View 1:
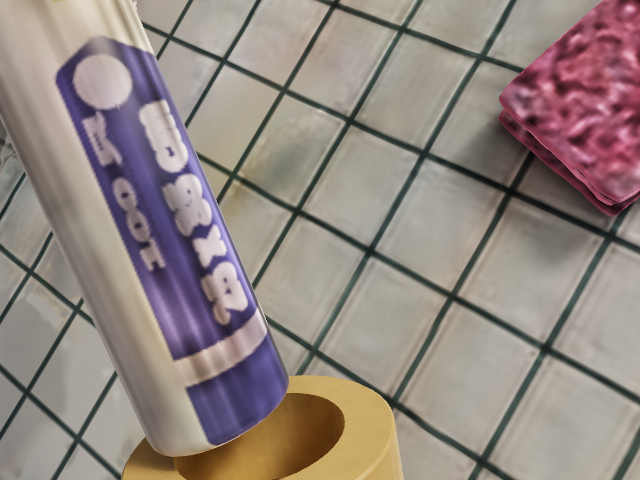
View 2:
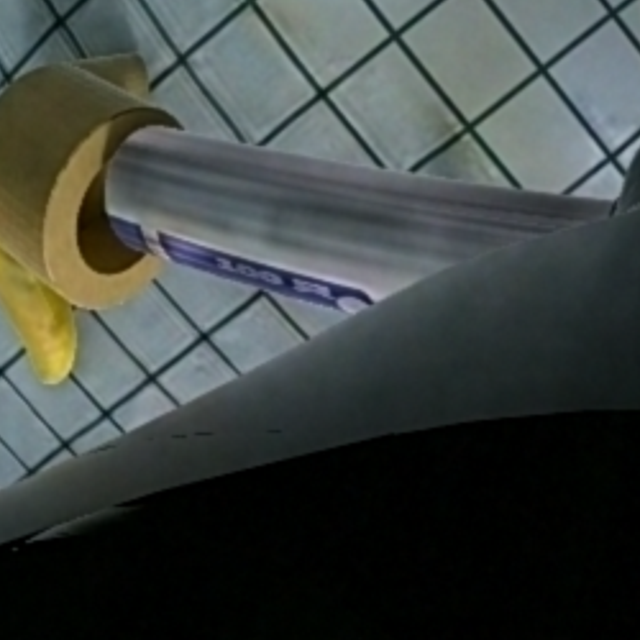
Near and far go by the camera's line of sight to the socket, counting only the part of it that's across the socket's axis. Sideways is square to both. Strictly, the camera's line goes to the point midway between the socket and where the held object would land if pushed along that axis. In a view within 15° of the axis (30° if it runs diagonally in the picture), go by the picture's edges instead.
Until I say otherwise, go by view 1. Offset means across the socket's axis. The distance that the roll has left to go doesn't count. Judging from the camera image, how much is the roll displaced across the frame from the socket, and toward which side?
7.8 mm toward the left
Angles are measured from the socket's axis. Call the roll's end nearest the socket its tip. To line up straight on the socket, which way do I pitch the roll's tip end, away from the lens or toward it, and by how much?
Away from the lens, 4°
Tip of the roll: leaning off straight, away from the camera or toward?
Toward
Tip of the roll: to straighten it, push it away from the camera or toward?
Away
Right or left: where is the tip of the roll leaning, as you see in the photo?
right
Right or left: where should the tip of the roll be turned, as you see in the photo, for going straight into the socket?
left
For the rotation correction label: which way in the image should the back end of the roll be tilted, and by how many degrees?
Right, 11°
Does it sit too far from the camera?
Yes.
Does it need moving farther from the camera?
No.
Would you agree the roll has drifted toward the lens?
No
